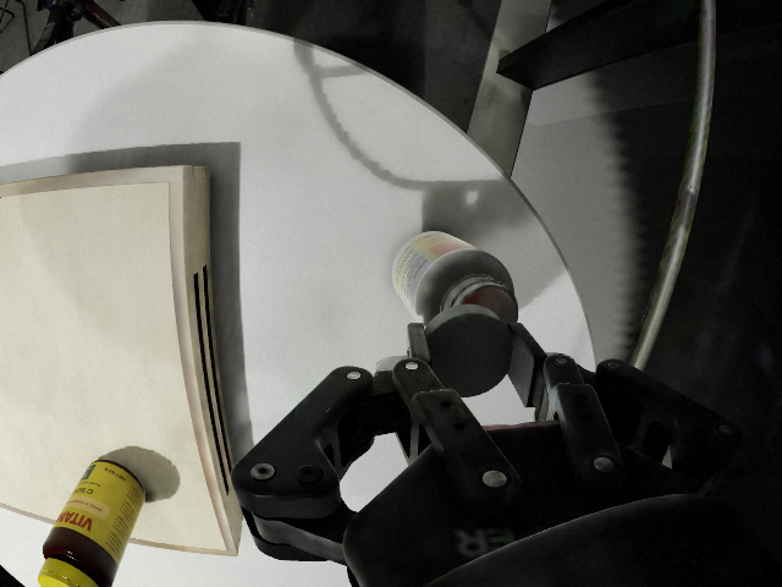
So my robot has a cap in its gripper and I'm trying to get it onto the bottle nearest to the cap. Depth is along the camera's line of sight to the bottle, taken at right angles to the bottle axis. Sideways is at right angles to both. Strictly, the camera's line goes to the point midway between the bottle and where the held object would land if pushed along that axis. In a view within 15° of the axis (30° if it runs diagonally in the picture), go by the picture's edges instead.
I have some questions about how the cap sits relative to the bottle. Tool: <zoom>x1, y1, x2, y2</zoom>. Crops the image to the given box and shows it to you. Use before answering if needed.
<zoom>350, 240, 560, 450</zoom>
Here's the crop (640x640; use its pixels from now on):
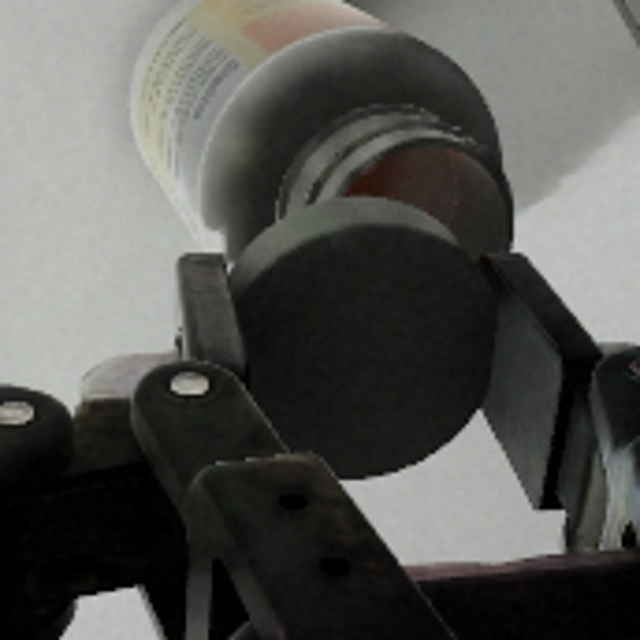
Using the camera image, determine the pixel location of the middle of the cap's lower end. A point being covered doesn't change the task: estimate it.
(349, 326)
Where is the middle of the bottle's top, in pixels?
(418, 244)
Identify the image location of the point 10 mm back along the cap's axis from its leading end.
(363, 356)
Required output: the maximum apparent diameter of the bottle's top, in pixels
221
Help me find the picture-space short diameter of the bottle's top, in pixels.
187
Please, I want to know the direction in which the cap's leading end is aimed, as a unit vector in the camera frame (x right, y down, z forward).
[-0.02, -0.30, 0.96]
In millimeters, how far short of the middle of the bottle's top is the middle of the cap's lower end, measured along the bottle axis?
11.7 mm
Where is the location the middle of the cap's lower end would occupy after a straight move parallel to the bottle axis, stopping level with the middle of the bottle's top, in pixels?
(324, 295)
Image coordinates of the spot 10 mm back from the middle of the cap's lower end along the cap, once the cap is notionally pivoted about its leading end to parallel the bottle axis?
(374, 355)
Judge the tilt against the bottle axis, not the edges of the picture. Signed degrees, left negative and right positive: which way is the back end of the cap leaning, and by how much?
-7°
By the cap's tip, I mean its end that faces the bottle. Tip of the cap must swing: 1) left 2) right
1
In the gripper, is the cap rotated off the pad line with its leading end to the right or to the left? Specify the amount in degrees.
1° left
